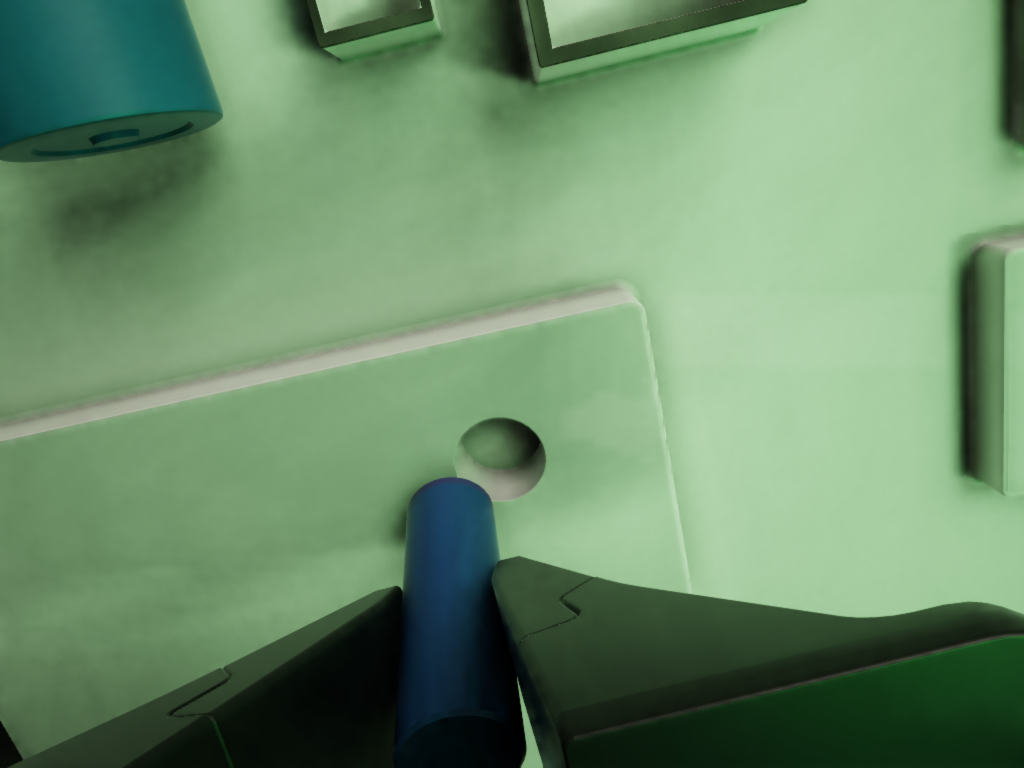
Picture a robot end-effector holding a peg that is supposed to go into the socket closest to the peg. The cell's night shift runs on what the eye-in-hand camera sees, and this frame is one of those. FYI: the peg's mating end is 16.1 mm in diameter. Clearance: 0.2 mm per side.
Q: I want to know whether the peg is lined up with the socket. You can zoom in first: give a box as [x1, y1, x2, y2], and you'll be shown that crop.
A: [120, 228, 660, 768]
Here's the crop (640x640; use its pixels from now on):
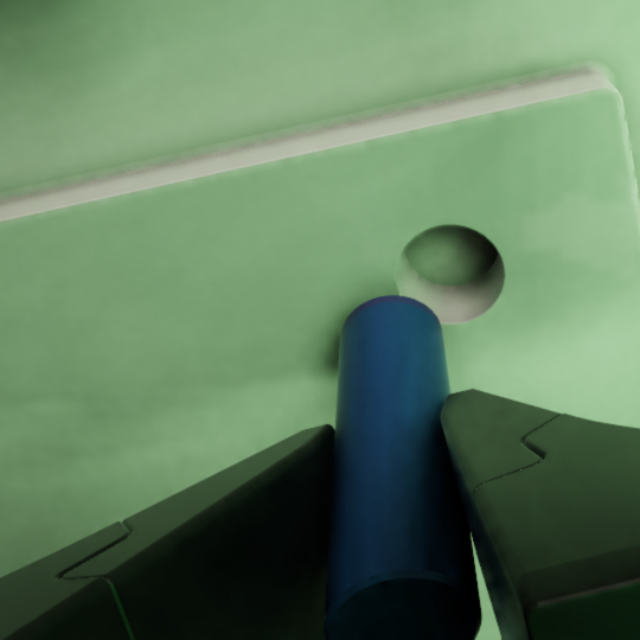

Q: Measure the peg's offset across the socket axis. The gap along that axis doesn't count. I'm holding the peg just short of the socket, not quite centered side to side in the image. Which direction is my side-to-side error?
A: Leftward.

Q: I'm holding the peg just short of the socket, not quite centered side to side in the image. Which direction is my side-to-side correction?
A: Rightward.

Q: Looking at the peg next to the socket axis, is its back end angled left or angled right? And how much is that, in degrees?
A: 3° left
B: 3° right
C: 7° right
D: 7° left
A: C

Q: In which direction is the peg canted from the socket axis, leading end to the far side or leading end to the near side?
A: near side

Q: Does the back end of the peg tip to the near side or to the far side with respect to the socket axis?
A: far side

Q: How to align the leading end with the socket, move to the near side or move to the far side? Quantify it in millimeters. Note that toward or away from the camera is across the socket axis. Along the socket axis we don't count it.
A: 11 mm to the near side

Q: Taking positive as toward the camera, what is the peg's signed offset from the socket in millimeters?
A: -11 mm
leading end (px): (391, 336)
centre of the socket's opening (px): (450, 275)
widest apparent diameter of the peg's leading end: 102 px
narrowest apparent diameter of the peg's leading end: 83 px
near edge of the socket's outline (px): (456, 225)
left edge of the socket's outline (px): (396, 270)
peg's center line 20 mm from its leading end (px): (394, 425)
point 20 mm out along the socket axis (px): (447, 339)
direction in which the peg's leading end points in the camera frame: [-0.10, -0.42, 0.90]
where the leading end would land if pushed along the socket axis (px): (392, 329)
